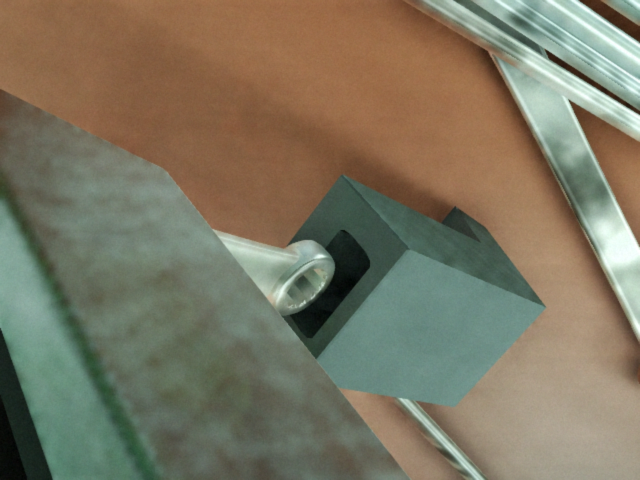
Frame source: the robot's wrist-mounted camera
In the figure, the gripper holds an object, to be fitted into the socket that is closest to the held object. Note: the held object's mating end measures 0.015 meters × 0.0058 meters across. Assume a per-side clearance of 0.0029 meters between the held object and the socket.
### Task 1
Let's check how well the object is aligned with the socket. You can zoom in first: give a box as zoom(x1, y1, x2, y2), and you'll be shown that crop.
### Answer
zoom(160, 160, 390, 390)
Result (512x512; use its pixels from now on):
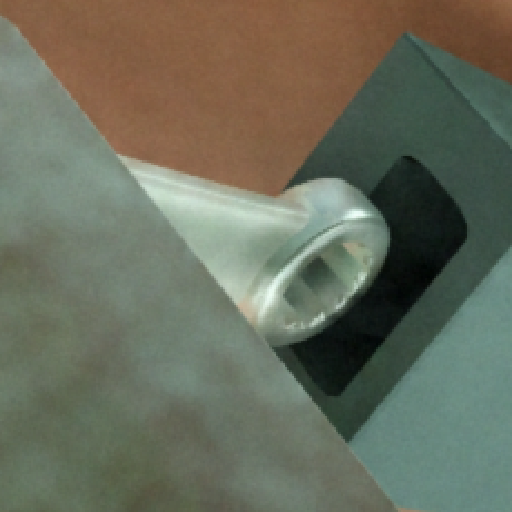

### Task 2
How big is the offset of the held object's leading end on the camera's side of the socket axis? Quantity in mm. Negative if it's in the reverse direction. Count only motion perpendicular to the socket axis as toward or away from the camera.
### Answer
-1.0

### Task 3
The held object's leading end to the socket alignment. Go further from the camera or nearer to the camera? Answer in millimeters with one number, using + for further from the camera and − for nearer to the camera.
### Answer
-1.0

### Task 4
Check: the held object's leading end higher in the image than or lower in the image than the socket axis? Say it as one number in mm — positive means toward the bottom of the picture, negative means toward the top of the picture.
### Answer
0.4

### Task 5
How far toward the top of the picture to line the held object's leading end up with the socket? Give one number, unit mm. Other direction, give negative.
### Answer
0.4

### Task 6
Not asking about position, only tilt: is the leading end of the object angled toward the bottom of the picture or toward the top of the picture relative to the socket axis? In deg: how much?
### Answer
2° up

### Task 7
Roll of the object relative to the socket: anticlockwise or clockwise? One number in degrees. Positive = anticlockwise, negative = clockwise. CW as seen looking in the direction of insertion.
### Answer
1

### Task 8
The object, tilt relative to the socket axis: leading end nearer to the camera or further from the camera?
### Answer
Further
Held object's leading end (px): (348, 273)
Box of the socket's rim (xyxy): [271, 145, 476, 407]
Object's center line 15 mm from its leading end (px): (255, 250)
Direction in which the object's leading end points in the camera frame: [0.49, 0.17, 0.86]
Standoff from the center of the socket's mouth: 1.6 mm
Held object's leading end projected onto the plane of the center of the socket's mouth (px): (360, 277)
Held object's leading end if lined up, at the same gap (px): (357, 271)
